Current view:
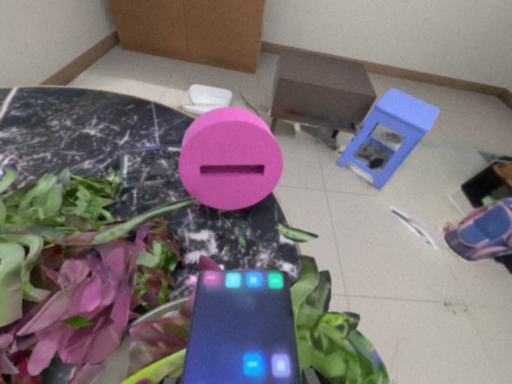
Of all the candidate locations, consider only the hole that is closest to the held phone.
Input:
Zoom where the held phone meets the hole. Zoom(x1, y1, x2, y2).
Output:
zoom(20, 70, 330, 380)
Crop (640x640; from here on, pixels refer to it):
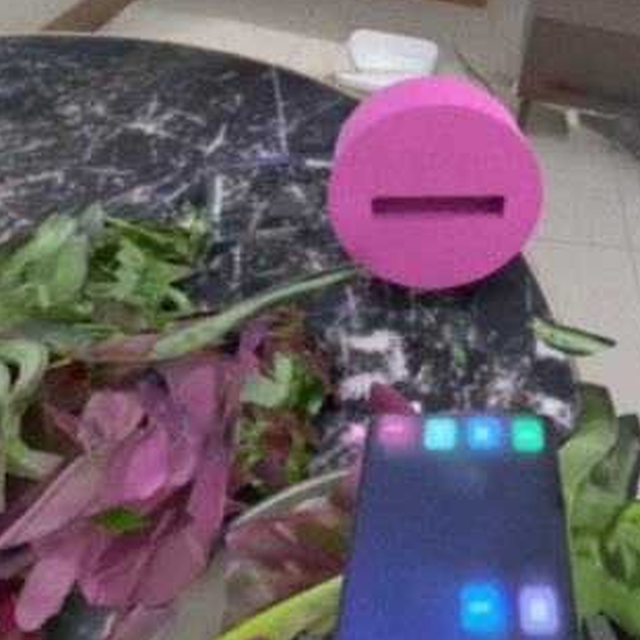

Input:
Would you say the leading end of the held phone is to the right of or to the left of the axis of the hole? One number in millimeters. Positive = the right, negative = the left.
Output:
-5.3

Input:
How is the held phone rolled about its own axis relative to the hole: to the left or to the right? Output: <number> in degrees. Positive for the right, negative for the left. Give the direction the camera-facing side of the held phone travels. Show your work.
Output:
Across its leading end, its midline runs from [373, 416] to [550, 418]
Matched to the hole, that would run from [373, 414] to [549, 420]
So it's rolled about 3° to the left
=> -3

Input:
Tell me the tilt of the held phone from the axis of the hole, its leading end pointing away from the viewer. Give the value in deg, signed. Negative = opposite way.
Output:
-8

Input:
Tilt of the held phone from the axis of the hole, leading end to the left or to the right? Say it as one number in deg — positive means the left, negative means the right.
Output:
-10

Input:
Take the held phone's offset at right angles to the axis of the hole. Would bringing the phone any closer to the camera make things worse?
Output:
No

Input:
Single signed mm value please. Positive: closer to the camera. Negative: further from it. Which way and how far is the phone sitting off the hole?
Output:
-16.4
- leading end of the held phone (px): [462, 417]
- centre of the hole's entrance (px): [439, 208]
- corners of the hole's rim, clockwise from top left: [370, 196], [505, 195], [502, 219], [372, 222]
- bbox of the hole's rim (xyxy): [370, 195, 505, 222]
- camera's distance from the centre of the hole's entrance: 25.6 cm
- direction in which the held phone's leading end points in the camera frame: [-0.02, -0.72, 0.69]
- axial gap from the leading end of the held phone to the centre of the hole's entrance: 117.9 mm
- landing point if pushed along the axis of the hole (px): [434, 234]
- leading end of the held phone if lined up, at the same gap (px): [472, 387]
